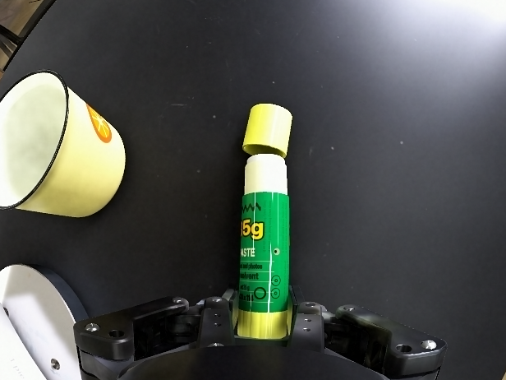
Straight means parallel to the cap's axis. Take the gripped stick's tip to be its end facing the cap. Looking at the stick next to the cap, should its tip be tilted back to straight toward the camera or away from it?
Its tip should be tilted back toward the camera.
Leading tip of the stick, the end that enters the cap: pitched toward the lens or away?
Away
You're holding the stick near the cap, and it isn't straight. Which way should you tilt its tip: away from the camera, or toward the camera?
toward
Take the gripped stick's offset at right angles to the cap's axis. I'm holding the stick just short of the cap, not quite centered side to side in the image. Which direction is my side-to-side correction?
Leftward.
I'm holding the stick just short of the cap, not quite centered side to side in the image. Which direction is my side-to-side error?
Rightward.
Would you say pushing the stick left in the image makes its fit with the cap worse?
No
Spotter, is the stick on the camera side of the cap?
Yes
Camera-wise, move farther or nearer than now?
Farther
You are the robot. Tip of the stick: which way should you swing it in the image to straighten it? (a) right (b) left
a
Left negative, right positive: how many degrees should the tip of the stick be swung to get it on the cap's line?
10°
